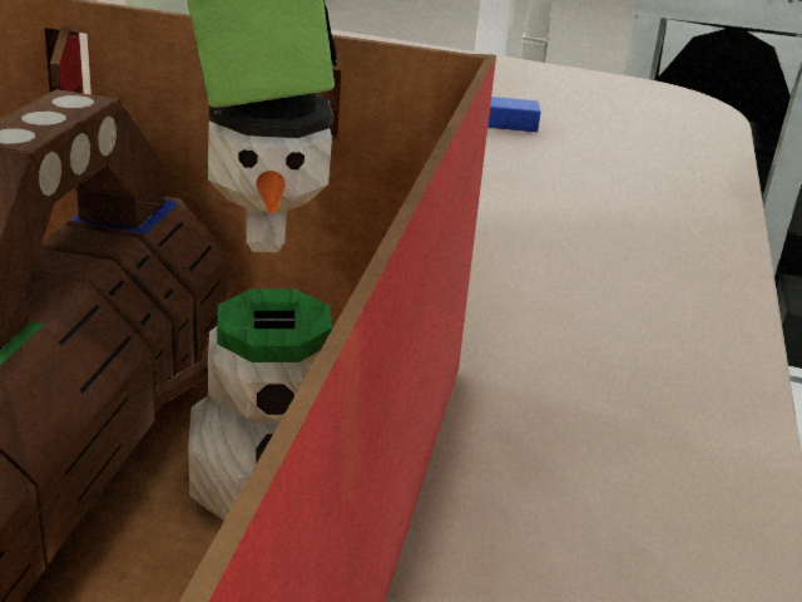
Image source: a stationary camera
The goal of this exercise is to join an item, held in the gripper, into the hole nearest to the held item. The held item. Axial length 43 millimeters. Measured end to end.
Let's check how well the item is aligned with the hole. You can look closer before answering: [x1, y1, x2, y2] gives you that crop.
[90, 70, 420, 400]
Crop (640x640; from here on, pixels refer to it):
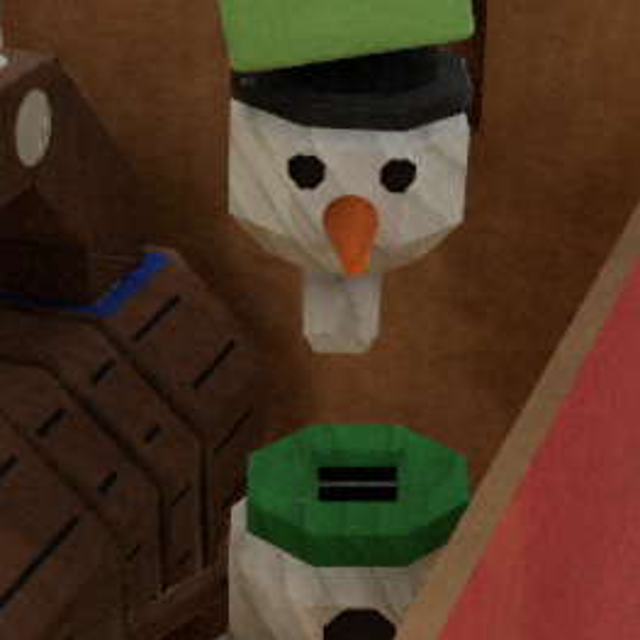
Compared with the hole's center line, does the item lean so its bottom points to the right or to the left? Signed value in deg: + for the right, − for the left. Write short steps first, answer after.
Bottom at [338, 342]
30 mm back along its center line: [350, 80]
If it were straight, that would be at [342, 79]
The difference has a component of 8.0 px to the right
At about 9.86 px/mm, that's 8.0 / 9.86 = 0.8 mm
Its upper end leans asin(0.8 / 30) = 2° that way, so its bottom points to the left
Answer: -2
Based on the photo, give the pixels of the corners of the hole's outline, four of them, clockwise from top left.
[312, 453], [401, 453], [405, 499], [313, 499]
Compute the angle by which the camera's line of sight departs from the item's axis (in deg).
64°
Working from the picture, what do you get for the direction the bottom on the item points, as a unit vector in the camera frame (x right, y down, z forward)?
[-0.11, 0.87, 0.48]
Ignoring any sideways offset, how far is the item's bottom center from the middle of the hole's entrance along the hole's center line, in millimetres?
16.8 mm
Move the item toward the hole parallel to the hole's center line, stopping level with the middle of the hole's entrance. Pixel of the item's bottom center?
[336, 475]
